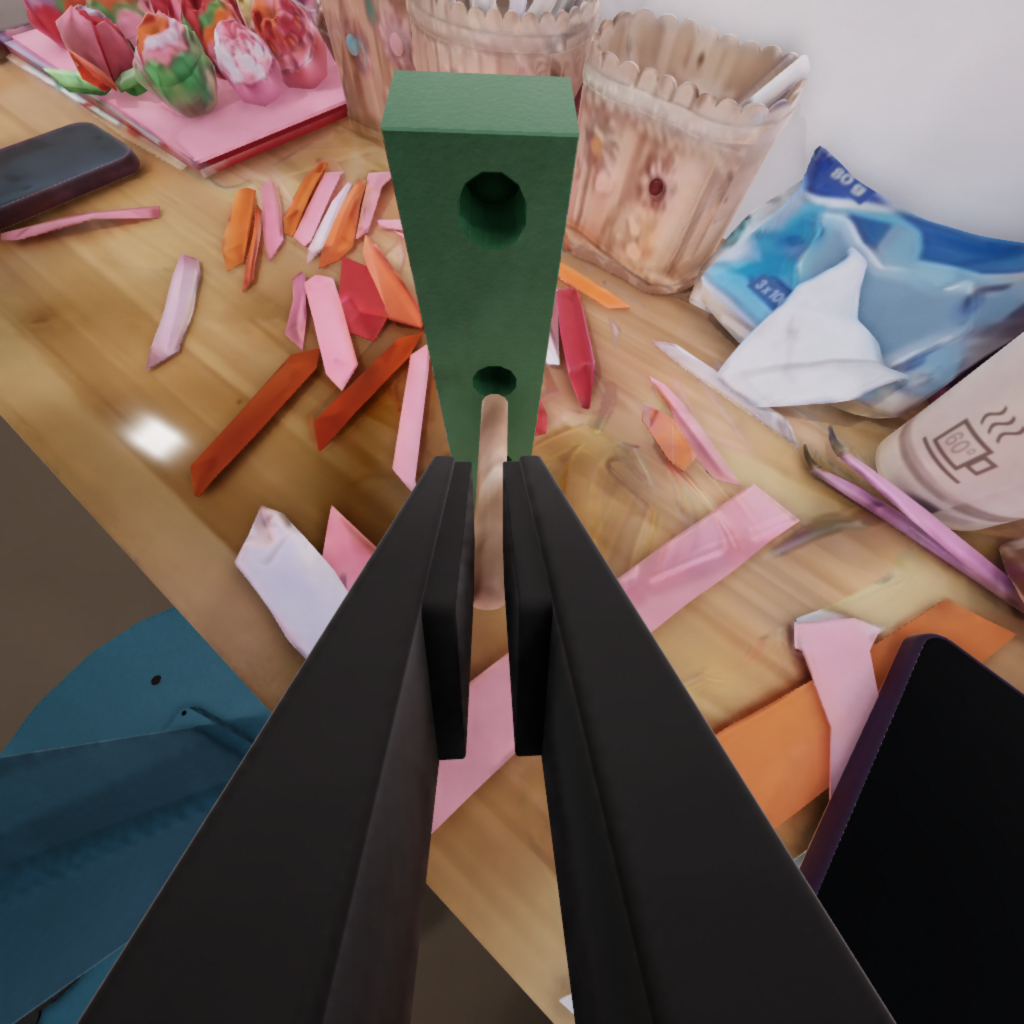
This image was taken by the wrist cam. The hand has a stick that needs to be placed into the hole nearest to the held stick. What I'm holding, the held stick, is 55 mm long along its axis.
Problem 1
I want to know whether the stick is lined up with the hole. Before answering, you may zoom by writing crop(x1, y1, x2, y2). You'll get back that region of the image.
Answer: crop(350, 270, 600, 520)
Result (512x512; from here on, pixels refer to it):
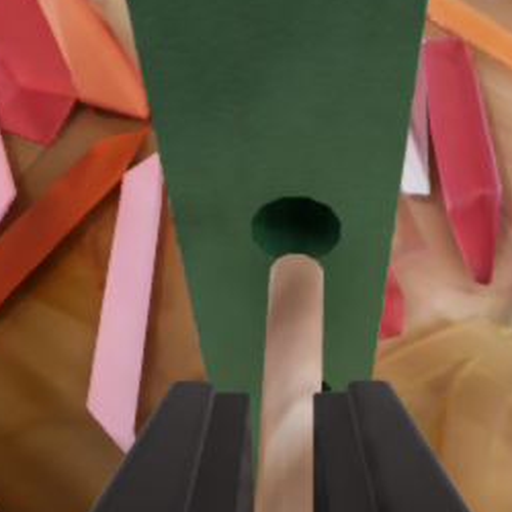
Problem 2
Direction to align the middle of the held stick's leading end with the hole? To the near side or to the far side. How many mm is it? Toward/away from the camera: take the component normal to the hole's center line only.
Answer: 5.5 mm to the far side
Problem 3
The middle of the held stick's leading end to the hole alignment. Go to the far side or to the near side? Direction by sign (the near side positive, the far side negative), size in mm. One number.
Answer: -5.5
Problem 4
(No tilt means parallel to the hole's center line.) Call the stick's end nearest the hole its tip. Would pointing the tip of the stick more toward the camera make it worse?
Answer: No
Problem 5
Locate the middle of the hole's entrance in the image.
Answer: [296, 230]
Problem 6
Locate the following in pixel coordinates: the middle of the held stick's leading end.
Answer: [296, 271]
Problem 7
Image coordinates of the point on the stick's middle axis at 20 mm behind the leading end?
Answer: [292, 391]
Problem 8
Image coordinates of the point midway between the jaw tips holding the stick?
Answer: [283, 501]
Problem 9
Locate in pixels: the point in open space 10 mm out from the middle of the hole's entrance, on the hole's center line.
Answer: [295, 288]
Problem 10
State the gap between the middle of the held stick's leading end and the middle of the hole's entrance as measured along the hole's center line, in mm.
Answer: 11.7
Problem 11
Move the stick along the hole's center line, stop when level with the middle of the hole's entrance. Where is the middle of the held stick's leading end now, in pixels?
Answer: [297, 202]
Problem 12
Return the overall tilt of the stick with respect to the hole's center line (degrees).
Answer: 8
